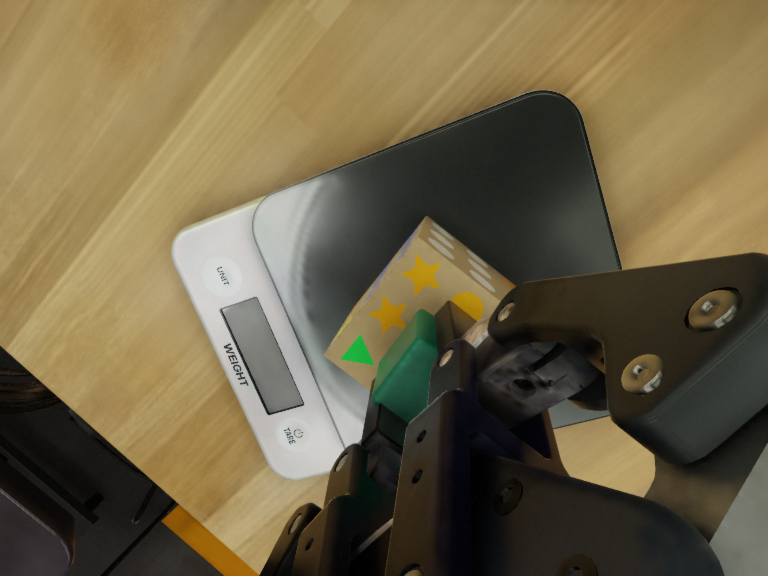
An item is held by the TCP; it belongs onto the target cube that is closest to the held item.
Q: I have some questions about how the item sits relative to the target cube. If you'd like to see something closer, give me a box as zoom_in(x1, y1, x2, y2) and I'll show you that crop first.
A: zoom_in(170, 110, 560, 500)
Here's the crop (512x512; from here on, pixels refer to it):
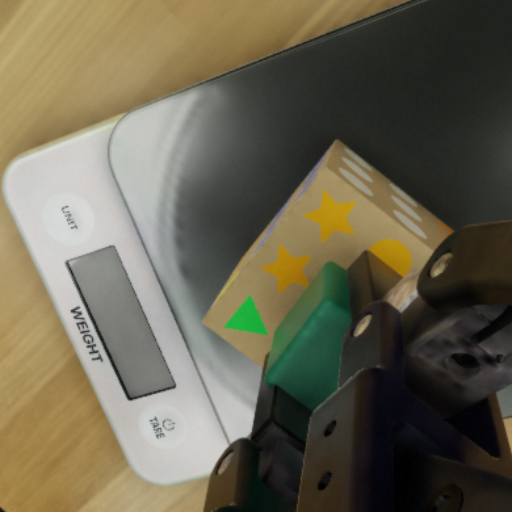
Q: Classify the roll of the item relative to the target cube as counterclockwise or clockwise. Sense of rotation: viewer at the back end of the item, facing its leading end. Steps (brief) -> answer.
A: Across its leading end, its midline runs from x=299, y=295 to x=382, y=348
Matched to the target cube, that would run from x=301, y=292 to x=380, y=351
So it's rolled about 4° counterclockwise
=> Counterclockwise
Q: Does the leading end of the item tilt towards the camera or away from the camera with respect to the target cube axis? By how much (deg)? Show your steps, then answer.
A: Leading end at x=341, y=322
10 mm back along its center line: x=341, y=340
If it were straight, that would be at x=339, y=339
The difference has a component of 1.4 px away from the camera
At about 3.82 px/mm, that's 1.4 / 3.82 = 0.4 mm
Its back end leans asin(0.4 / 10) = 2° that way, so its leading end points towards the camera
=> Towards, 2 deg
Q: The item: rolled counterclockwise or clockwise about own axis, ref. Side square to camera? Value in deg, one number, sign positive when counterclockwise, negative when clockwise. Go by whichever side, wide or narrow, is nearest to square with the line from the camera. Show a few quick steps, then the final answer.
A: Across its leading end, its midline runs from x=299, y=295 to x=382, y=348
Square to the camera, that would run from x=291, y=321 to x=392, y=323
So it's rolled about 35° clockwise
=> -35
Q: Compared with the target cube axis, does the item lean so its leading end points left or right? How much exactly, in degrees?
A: Left, 3 deg
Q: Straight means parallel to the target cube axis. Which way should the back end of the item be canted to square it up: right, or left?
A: It should be canted left.
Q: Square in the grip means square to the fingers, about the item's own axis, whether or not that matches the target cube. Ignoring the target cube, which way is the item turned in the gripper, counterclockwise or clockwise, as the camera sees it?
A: It's turned counterclockwise in the gripper.
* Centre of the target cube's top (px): x=343, y=312
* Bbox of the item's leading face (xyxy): [272, 256, 412, 384]
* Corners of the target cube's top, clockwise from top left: x=325, y=165, x=497, y=300, x=358, y=442, x=200, y=322
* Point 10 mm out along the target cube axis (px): x=341, y=327
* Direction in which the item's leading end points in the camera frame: [0.09, -0.31, 0.95]
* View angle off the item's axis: 26 deg
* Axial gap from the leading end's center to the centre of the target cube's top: 6.9 mm
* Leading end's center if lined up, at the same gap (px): x=342, y=322
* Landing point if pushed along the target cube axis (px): x=342, y=311
